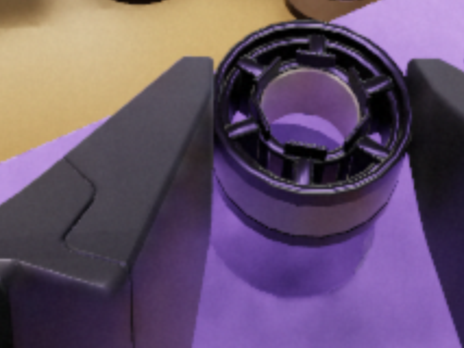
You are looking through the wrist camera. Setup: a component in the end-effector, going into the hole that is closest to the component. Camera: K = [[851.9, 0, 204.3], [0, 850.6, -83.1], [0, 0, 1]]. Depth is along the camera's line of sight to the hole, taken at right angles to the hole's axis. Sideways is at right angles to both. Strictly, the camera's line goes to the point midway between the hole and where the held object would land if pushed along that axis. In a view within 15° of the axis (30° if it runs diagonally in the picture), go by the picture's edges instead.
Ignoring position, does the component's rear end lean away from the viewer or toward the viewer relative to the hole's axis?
Away
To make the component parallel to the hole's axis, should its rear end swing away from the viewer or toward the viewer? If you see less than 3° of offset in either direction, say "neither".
Toward
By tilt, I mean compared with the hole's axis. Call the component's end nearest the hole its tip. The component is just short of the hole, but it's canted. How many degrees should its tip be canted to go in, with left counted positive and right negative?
+8°
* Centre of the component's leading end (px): [303, 155]
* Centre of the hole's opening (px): [289, 205]
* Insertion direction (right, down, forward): [-0.08, 0.61, 0.79]
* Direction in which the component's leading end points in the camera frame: [0.01, 0.71, 0.71]
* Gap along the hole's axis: 18 mm
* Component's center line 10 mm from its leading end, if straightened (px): [316, 125]
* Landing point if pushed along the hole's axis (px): [282, 201]
